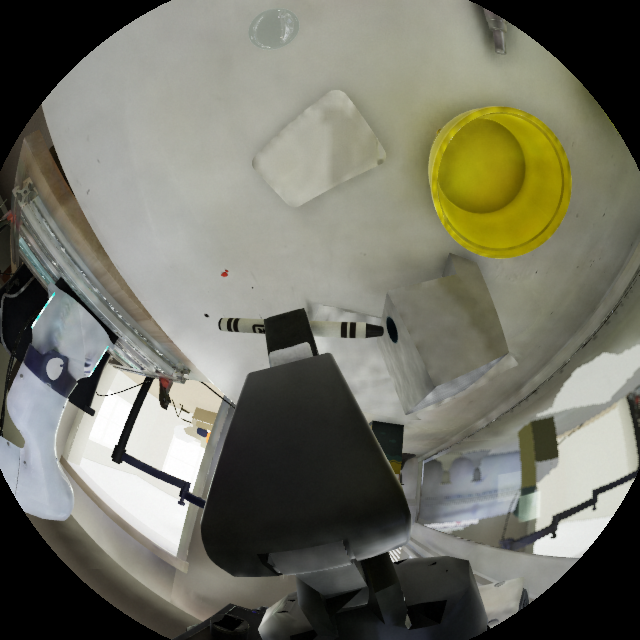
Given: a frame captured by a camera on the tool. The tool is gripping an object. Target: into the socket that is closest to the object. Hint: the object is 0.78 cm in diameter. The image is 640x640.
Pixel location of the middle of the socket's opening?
(391, 330)
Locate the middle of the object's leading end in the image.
(383, 331)
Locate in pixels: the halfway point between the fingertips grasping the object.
(287, 324)
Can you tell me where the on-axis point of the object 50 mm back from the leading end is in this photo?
(284, 327)
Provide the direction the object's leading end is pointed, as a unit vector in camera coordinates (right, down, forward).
[0.98, 0.03, -0.19]
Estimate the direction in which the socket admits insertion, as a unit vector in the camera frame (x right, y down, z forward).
[0.96, -0.25, 0.07]
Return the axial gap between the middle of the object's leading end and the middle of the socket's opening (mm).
2.5 mm
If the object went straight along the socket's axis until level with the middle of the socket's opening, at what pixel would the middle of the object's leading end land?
(388, 329)
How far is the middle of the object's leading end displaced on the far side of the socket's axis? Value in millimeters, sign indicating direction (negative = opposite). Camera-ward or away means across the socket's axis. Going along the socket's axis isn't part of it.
5.1
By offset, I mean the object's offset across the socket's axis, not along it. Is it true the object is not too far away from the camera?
No
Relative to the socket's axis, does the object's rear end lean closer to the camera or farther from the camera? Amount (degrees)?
Farther, 13 degrees
